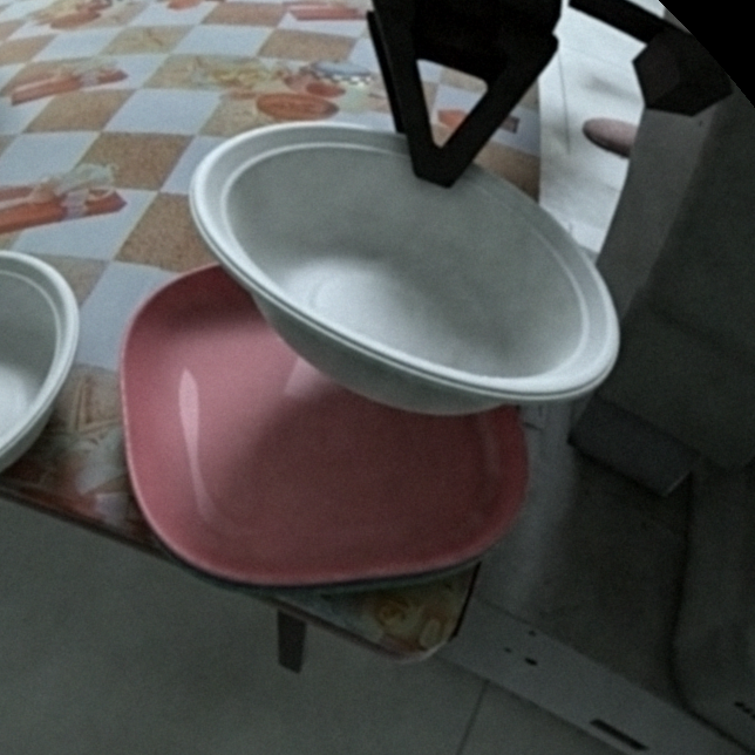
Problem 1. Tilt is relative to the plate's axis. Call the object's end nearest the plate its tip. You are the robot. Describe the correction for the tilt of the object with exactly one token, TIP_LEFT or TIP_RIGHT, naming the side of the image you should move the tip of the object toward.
TIP_RIGHT
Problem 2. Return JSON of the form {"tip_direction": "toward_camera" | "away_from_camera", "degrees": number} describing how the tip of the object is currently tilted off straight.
{"tip_direction": "toward_camera", "degrees": 7}
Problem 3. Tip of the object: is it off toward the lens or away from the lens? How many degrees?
Toward the lens, 7°
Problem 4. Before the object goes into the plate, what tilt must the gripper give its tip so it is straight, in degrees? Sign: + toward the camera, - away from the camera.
-7°
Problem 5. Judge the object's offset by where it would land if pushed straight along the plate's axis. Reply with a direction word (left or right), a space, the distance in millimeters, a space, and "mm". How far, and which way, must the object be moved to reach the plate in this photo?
left 23.1 mm
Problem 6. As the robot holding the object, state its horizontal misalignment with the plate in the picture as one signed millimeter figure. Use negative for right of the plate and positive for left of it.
-23.1 mm
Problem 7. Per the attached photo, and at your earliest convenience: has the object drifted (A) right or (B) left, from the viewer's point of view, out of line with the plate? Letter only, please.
A
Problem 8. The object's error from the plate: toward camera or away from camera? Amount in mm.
Away from camera, 21.9 mm.
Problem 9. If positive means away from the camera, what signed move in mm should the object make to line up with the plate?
-21.9 mm
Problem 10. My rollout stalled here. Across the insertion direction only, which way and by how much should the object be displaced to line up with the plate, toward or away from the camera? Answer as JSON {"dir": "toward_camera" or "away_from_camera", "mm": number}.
{"dir": "toward_camera", "mm": 21.9}
